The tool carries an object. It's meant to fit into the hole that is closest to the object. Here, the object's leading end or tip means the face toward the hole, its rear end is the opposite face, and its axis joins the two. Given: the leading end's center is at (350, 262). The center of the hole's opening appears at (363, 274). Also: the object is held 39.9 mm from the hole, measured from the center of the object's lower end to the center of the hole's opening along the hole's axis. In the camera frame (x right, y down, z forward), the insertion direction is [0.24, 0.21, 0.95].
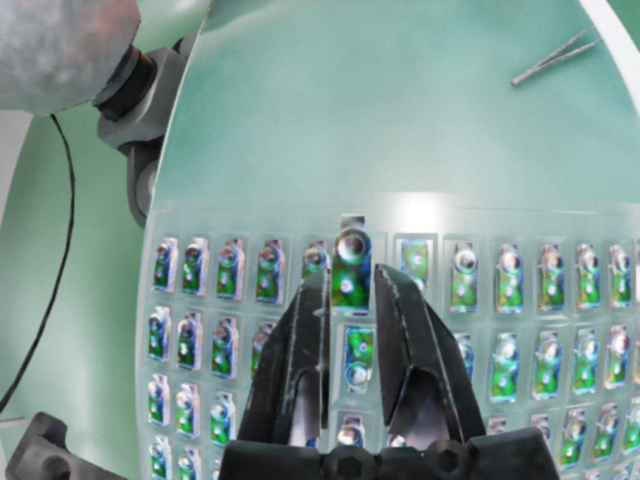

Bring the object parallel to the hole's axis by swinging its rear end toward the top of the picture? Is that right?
yes
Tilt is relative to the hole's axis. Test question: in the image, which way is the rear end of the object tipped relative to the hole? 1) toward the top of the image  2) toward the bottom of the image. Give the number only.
2
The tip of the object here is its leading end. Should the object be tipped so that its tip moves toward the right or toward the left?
Its tip should move toward the right.
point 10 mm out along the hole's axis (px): (361, 272)
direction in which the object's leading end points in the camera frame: [0.04, -0.11, 0.99]
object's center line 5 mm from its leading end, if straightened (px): (348, 260)
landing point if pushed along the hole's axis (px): (363, 274)
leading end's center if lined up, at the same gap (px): (351, 262)
